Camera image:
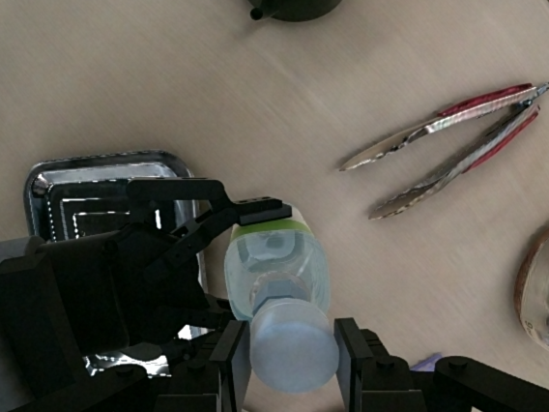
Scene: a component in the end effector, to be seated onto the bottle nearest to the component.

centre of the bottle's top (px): [281, 320]
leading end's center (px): [290, 333]
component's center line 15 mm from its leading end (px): [290, 354]

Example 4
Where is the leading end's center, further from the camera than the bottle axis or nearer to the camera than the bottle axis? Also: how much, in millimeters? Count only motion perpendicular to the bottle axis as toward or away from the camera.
7.1 mm nearer
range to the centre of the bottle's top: 16.3 cm
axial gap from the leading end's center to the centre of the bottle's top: 22.9 mm
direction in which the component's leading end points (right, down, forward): [-0.01, -0.16, 0.99]
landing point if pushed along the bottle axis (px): [290, 306]
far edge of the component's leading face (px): [289, 365]
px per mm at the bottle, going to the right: 2.2
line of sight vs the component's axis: 30.9°
